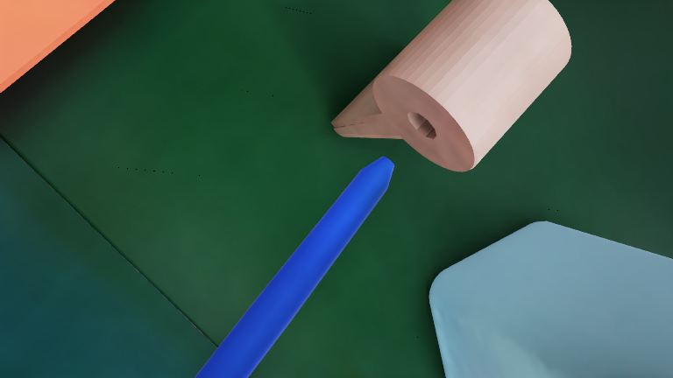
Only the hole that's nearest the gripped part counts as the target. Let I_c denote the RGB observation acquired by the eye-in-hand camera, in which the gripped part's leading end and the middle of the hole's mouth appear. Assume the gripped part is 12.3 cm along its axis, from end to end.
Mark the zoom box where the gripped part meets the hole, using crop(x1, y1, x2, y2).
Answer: crop(250, 50, 470, 270)
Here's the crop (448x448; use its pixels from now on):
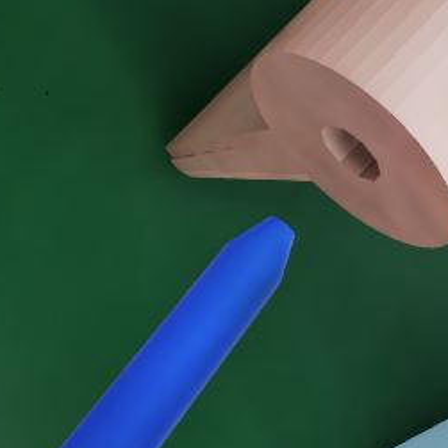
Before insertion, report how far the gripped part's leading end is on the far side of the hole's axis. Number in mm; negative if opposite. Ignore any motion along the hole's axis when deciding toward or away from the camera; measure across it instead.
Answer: +1.7
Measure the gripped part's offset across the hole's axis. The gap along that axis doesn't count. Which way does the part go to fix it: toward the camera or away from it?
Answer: Toward the camera, 1.7 mm.
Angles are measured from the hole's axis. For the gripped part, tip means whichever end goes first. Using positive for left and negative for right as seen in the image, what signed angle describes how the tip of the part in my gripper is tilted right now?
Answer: 5°
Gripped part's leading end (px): (281, 226)
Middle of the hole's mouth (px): (350, 153)
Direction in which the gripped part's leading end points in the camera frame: [0.60, -0.76, 0.26]
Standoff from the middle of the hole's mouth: 10.0 mm
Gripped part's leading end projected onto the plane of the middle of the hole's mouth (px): (346, 158)
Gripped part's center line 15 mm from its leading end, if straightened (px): (179, 334)
